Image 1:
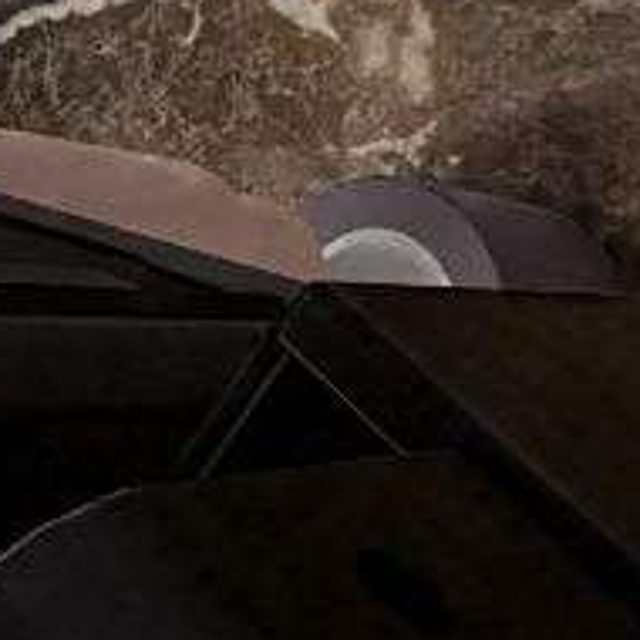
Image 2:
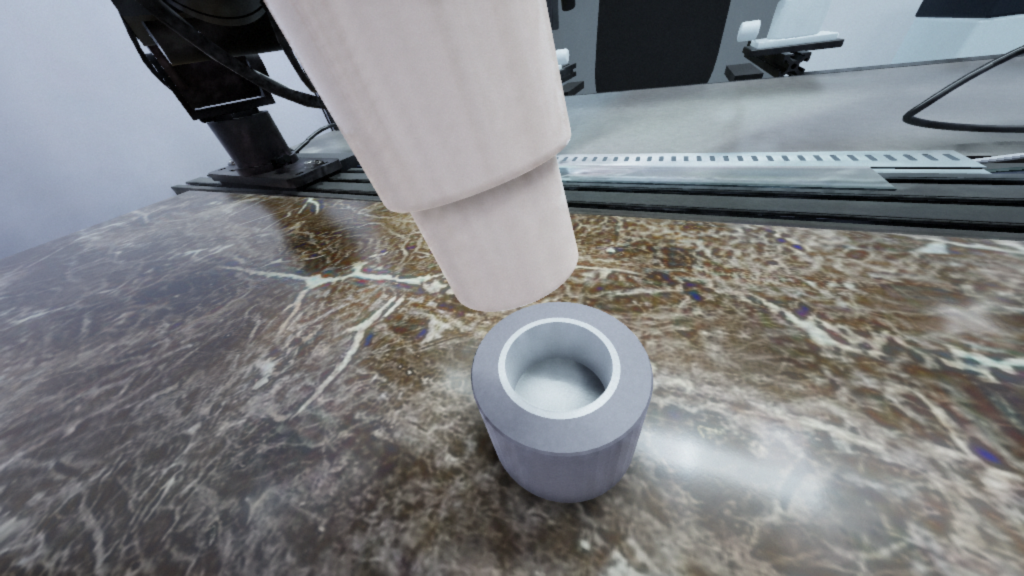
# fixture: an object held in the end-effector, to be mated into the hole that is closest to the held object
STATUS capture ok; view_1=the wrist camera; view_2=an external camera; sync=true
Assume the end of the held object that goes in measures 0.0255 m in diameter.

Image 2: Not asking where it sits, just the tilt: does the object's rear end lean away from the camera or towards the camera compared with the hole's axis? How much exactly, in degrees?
away, 6.7°
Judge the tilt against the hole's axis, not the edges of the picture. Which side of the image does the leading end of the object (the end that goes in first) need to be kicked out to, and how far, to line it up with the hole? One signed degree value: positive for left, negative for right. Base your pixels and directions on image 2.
11.0°
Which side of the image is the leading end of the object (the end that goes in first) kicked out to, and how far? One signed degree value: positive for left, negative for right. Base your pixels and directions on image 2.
-11.0°
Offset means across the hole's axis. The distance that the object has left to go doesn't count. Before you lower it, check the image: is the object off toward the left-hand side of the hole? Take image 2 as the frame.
Yes
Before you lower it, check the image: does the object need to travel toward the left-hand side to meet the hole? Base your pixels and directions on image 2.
No
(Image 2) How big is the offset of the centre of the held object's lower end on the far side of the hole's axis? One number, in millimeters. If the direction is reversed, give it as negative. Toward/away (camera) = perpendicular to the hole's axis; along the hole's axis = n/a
-2
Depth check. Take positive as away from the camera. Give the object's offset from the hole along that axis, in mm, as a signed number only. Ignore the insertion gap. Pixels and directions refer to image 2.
-2
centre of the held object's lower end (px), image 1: (247, 295)
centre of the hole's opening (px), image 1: (367, 341)
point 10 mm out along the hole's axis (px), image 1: (322, 336)
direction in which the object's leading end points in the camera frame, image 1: [0.57, 0.08, 0.81]
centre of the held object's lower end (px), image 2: (516, 273)
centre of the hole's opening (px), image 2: (557, 360)
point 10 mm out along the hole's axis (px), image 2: (555, 336)
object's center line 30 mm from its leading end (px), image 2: (452, 105)
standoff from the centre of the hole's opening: 33 mm
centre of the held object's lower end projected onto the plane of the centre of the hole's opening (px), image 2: (531, 369)
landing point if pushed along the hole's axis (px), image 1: (404, 314)
